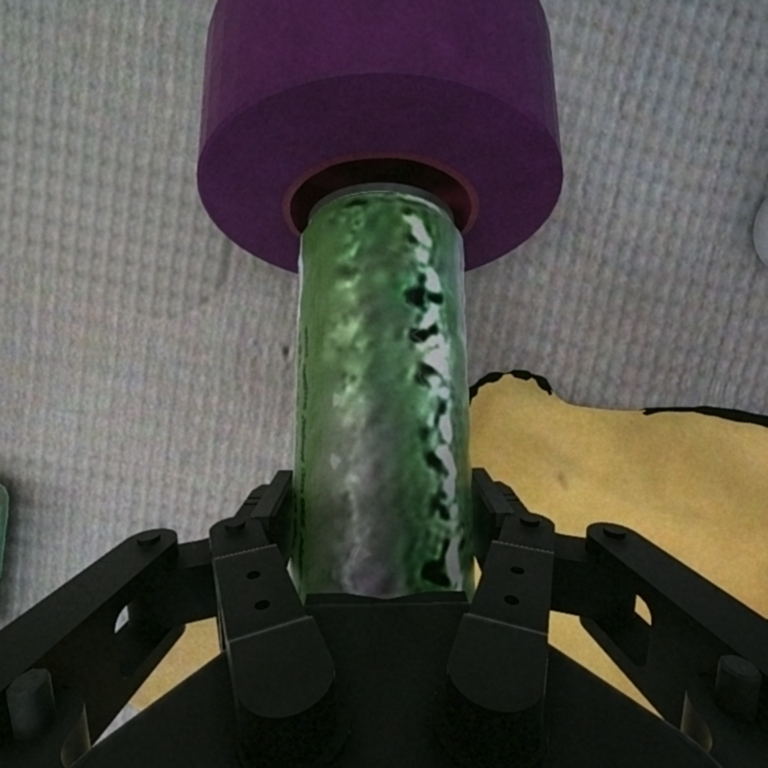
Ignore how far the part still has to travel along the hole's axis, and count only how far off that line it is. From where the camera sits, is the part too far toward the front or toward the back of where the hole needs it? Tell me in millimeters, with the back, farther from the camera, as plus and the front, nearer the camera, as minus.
+4.4 mm
